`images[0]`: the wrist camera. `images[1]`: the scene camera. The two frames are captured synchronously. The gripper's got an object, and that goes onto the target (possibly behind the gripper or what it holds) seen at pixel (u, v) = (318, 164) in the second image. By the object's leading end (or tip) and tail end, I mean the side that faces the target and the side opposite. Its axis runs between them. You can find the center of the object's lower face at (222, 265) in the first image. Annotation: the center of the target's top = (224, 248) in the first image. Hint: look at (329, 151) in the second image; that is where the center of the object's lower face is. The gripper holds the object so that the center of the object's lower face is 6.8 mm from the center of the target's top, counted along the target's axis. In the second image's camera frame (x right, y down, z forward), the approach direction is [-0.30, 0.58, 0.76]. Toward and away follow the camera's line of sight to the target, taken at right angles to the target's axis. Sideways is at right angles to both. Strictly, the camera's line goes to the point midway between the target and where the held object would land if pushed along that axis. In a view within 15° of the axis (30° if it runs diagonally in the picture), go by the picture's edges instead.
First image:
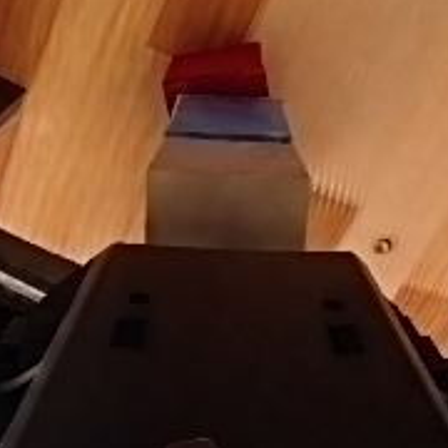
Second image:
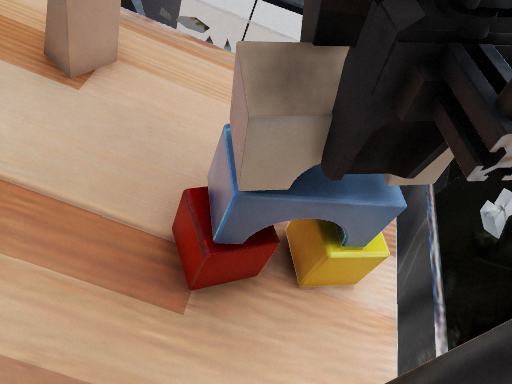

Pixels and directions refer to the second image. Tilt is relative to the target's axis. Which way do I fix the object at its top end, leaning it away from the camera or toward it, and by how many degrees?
Away from the camera, 6°

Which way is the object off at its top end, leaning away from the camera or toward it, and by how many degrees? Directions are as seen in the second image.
Toward the camera, 6°

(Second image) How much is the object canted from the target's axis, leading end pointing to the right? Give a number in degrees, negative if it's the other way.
9

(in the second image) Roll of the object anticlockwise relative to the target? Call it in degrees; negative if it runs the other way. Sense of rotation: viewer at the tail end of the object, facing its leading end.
-1
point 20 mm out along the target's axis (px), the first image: (221, 297)
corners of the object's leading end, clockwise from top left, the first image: (164, 135), (294, 143), (275, 375), (159, 369)
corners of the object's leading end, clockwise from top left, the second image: (228, 119), (403, 118), (434, 185), (238, 192)
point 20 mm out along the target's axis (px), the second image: (346, 121)
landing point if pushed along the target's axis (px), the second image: (320, 164)
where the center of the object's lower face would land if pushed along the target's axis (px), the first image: (223, 250)
